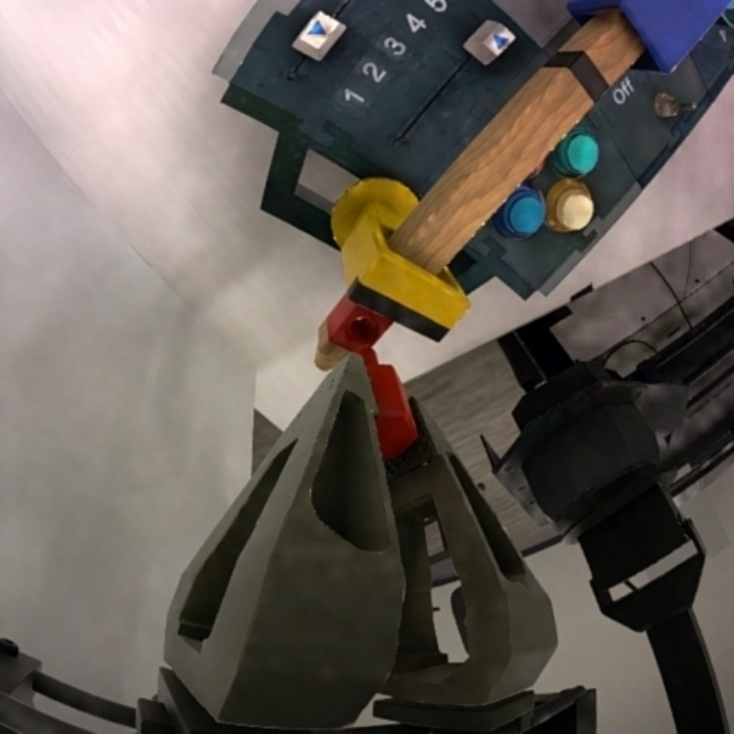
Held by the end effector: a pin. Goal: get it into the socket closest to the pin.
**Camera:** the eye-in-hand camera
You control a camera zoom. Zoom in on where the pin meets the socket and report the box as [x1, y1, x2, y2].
[290, 280, 440, 430]
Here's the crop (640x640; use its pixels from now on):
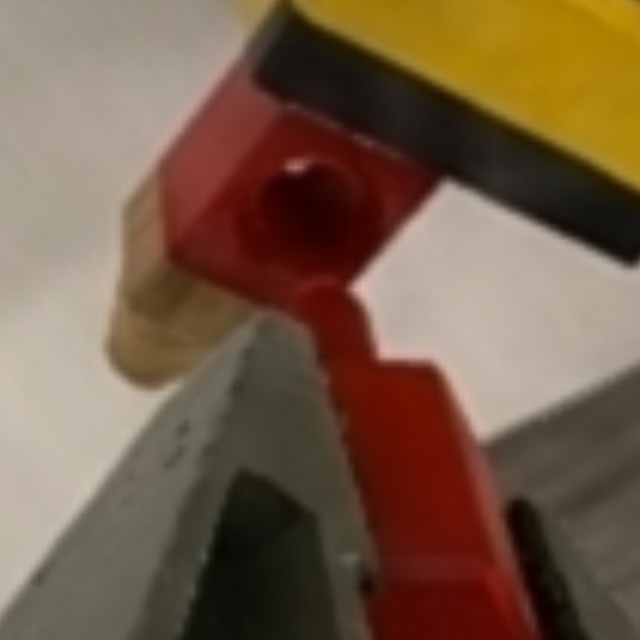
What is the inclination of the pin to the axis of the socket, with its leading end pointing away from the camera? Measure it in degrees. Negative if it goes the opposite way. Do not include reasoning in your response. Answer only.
8
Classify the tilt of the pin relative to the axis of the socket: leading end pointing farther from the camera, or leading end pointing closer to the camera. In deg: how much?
8 degrees farther
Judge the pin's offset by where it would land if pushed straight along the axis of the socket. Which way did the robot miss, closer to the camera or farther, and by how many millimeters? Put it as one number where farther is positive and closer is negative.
+2.8 mm
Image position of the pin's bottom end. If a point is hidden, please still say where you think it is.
(319, 292)
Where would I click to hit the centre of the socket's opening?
(309, 218)
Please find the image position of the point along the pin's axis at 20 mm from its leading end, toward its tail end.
(346, 436)
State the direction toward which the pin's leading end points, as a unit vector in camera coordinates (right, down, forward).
[-0.10, -0.55, 0.83]
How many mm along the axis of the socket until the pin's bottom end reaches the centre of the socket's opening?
6.3 mm
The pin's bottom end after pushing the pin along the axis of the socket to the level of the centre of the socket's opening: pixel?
(311, 245)
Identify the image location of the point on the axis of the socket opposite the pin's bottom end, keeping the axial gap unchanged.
(317, 264)
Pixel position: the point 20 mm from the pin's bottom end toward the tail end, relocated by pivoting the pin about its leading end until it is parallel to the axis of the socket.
(351, 466)
